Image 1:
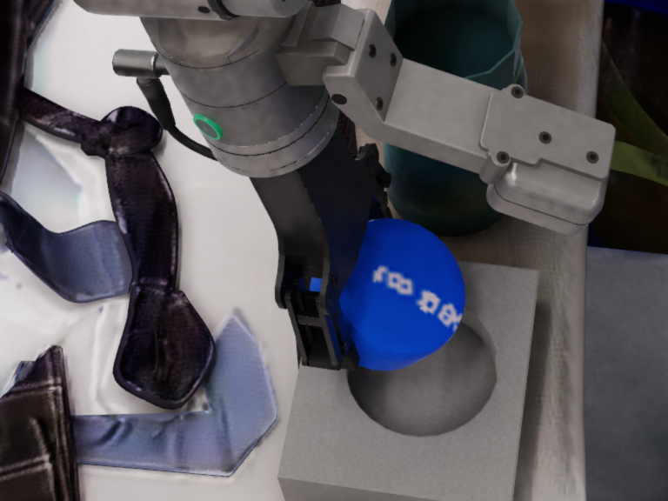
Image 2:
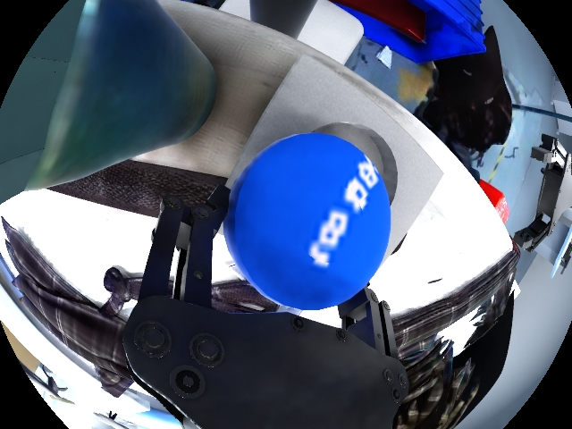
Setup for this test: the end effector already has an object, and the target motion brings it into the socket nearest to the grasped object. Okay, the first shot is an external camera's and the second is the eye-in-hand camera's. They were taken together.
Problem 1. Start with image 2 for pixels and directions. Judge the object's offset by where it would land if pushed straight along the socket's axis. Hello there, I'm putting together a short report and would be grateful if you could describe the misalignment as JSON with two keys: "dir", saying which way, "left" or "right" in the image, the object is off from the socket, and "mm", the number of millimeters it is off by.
{"dir": "left", "mm": 32}
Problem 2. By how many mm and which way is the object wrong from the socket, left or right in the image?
32 mm left
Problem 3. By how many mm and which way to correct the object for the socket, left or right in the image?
32 mm right
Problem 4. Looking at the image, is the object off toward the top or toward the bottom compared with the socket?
It's off toward the bottom of the image.
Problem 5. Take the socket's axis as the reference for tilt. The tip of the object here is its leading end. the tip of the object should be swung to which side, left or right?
right
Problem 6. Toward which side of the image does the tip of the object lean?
Left
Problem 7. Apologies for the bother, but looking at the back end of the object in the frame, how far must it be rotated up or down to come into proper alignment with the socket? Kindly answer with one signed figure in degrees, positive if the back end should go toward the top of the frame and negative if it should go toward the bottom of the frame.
-22°
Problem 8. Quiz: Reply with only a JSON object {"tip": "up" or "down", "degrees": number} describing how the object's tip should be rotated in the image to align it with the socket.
{"tip": "up", "degrees": 22}
